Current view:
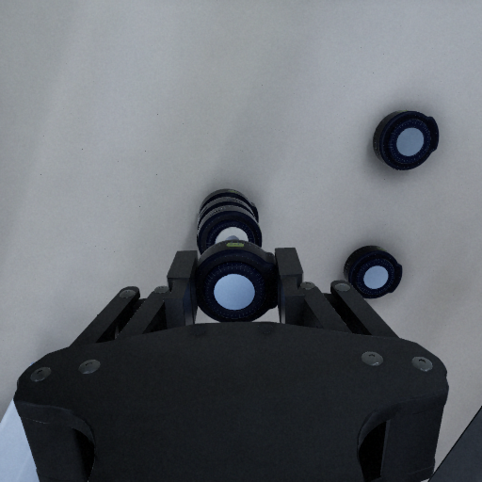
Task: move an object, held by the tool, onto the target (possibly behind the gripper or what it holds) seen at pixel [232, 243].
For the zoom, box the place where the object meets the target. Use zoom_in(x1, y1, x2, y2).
zoom_in(160, 200, 290, 330)
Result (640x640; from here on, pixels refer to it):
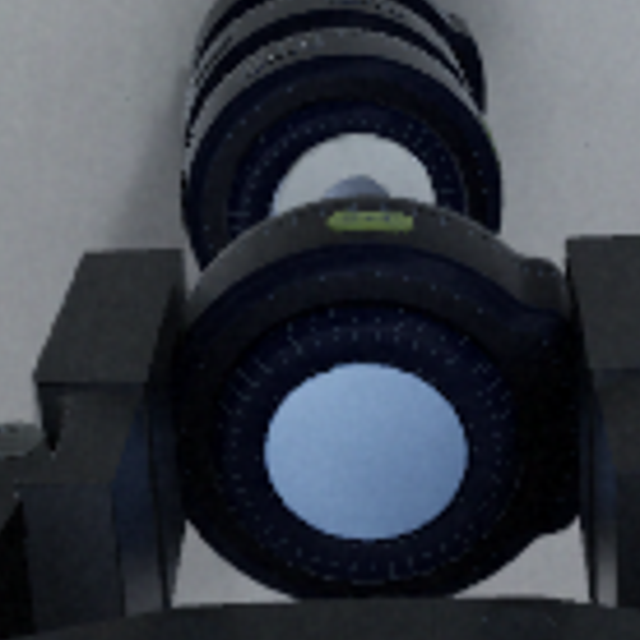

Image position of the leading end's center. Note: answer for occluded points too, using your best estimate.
(382,372)

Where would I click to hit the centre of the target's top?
(357,212)

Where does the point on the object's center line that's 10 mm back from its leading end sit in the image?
(380,438)

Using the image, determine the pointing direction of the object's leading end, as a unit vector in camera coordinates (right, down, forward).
[0.01, -0.39, 0.92]

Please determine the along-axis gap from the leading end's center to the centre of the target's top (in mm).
35.3

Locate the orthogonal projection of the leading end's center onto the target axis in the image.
(393,373)

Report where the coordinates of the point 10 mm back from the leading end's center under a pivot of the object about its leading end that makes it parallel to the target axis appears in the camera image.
(394,431)

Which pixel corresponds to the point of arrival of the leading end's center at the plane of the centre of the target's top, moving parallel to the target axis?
(348,211)

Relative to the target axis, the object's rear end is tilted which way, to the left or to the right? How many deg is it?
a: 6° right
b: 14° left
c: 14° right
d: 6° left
d

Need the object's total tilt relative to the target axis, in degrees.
7
